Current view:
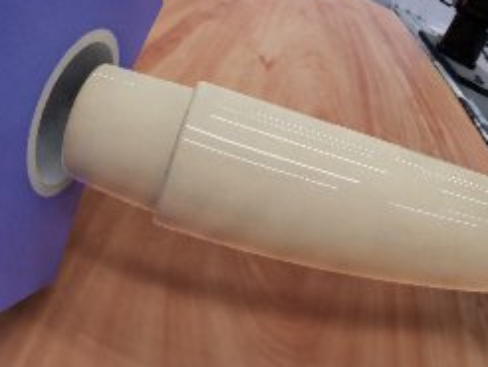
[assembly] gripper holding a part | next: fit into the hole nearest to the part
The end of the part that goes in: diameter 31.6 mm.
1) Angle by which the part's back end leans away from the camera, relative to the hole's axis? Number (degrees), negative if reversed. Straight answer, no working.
5

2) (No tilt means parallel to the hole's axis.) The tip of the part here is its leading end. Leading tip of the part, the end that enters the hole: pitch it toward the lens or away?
Away

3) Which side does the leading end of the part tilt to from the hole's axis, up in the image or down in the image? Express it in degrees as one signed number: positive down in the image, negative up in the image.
3
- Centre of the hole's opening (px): [78, 114]
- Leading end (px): [85, 119]
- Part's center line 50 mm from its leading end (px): [304, 191]
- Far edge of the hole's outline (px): [100, 124]
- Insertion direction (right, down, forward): [-0.93, -0.35, -0.08]
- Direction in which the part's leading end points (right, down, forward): [-0.93, -0.32, -0.18]
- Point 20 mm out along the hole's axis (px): [162, 150]
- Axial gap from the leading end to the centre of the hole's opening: 1.8 mm
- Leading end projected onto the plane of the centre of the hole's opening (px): [78, 116]
